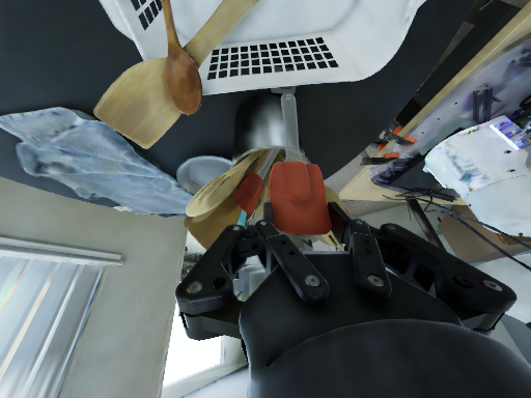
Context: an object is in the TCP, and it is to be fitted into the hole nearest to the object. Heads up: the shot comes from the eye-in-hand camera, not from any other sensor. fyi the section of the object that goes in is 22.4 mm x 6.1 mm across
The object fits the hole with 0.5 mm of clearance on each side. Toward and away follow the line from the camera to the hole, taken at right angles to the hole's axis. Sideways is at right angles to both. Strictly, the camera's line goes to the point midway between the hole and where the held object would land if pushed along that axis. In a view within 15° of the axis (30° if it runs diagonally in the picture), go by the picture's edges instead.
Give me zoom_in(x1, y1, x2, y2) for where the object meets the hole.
zoom_in(240, 40, 350, 150)
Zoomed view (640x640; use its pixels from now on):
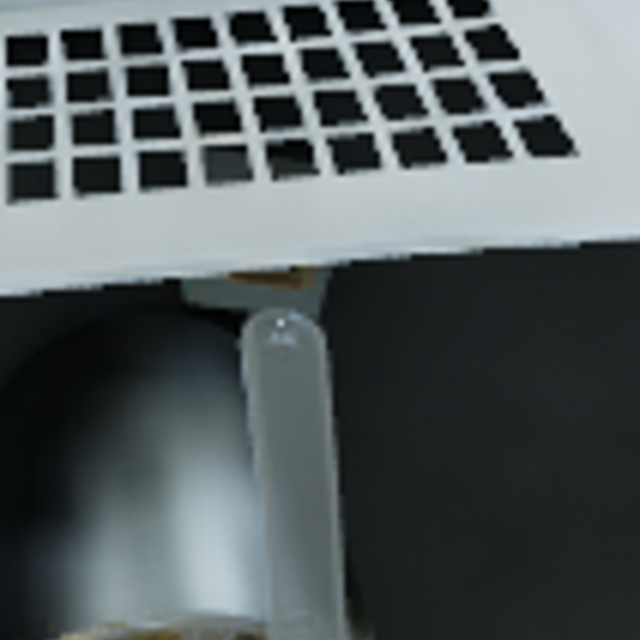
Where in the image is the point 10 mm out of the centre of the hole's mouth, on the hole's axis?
(273, 288)
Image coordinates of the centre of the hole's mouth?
(268, 270)
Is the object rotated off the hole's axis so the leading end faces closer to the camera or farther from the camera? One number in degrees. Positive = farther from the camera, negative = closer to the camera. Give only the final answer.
6
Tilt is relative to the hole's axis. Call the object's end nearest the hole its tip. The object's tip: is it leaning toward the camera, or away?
away
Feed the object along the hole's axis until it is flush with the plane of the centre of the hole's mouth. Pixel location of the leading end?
(268, 277)
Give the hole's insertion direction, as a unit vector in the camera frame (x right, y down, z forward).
[-0.08, -0.85, 0.52]
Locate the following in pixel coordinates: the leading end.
(279, 317)
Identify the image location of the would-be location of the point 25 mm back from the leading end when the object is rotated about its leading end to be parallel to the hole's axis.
(292, 366)
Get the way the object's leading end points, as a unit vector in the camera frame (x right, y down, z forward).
[0.02, -0.81, 0.58]
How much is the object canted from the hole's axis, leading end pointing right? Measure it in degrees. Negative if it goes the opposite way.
4
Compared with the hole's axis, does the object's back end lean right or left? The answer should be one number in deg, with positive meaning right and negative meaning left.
-4
